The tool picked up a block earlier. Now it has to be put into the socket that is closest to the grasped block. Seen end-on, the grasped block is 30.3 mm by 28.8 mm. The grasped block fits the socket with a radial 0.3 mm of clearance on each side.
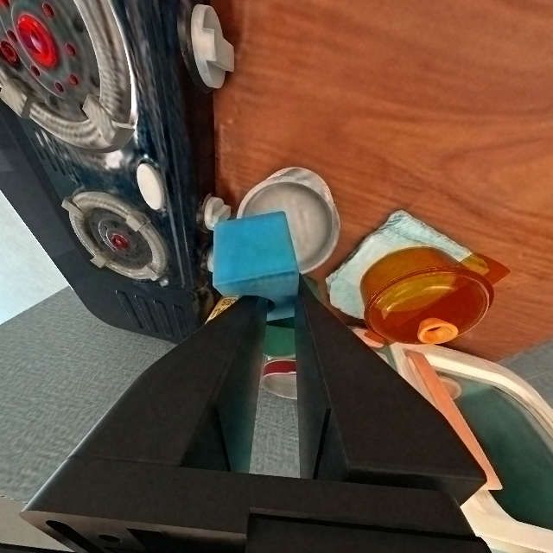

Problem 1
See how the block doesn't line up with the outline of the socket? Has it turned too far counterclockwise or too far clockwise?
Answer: counterclockwise

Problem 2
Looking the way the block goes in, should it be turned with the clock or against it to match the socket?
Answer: With it

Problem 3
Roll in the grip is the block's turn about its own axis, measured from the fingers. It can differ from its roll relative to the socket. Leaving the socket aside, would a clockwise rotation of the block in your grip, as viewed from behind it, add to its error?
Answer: No

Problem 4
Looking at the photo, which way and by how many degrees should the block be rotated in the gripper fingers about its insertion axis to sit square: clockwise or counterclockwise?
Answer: clockwise, 11.4°

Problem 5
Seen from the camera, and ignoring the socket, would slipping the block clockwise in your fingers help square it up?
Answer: Yes

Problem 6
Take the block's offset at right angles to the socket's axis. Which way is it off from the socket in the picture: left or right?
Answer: Left

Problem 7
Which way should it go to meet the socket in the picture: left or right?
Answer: Right

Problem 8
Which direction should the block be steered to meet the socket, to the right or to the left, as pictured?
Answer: It should be steered to the right.
